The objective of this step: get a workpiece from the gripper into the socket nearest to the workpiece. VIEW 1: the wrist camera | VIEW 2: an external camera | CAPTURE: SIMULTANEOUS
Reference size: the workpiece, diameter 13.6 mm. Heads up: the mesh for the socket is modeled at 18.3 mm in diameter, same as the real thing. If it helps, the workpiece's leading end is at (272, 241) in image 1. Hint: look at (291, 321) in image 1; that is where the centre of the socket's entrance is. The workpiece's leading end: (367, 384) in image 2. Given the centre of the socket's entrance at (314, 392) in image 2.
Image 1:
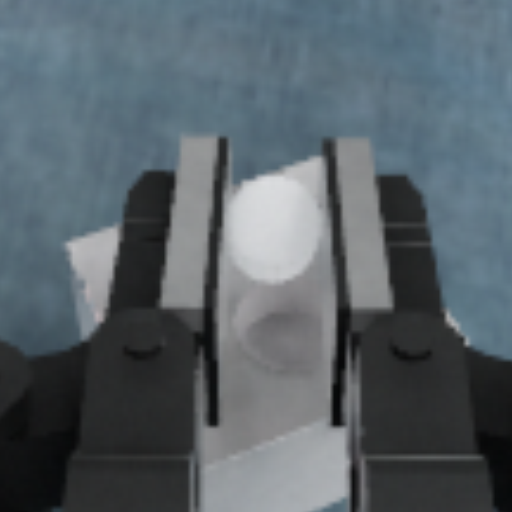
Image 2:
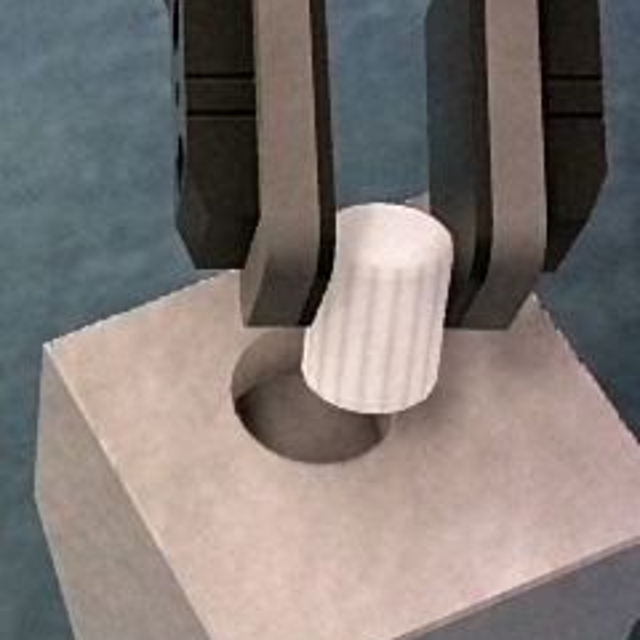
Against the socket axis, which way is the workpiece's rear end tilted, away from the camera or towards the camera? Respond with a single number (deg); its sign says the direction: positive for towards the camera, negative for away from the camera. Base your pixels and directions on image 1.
+26.6

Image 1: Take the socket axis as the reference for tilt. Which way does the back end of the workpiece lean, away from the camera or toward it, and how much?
Toward the camera, 26.6 degrees.
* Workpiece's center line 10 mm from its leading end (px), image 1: (273, 230)
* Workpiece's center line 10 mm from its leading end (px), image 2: (377, 301)
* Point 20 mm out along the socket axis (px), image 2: (339, 292)
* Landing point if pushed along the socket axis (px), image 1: (270, 286)
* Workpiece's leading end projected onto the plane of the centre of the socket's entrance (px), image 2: (349, 446)
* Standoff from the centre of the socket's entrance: 13 mm
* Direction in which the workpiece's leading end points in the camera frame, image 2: [0.03, 0.83, 0.55]
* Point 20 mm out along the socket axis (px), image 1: (295, 250)

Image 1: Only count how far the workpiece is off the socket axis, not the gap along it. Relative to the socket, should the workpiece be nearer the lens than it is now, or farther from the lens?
Nearer

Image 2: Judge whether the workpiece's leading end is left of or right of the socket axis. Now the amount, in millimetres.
5 mm right

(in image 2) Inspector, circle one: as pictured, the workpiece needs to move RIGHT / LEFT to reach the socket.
Left

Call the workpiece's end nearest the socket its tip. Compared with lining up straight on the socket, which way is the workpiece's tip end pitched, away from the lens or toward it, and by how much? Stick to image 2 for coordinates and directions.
Toward the lens, 25.8°
